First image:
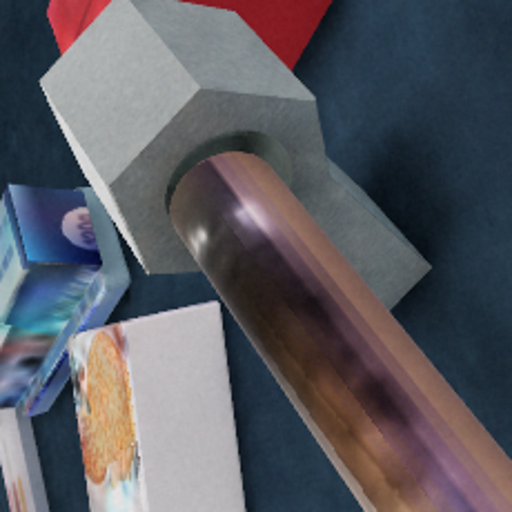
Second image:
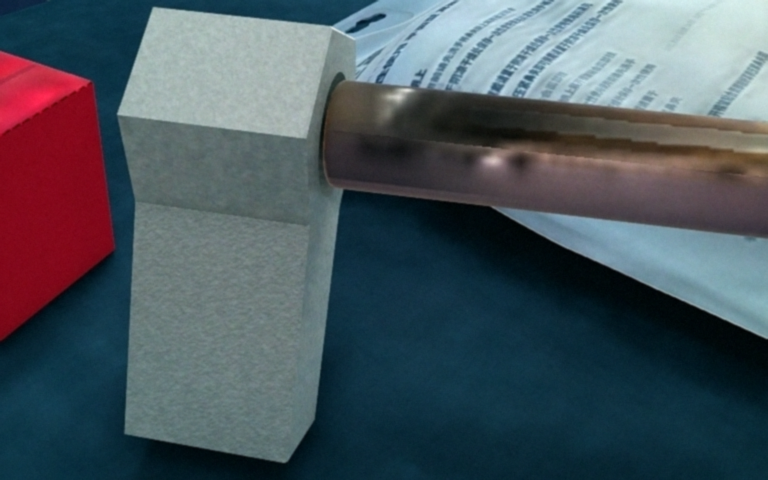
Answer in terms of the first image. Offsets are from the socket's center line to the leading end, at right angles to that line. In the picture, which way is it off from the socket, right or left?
left

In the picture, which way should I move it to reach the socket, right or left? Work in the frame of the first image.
right

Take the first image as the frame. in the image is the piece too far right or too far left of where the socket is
too far left
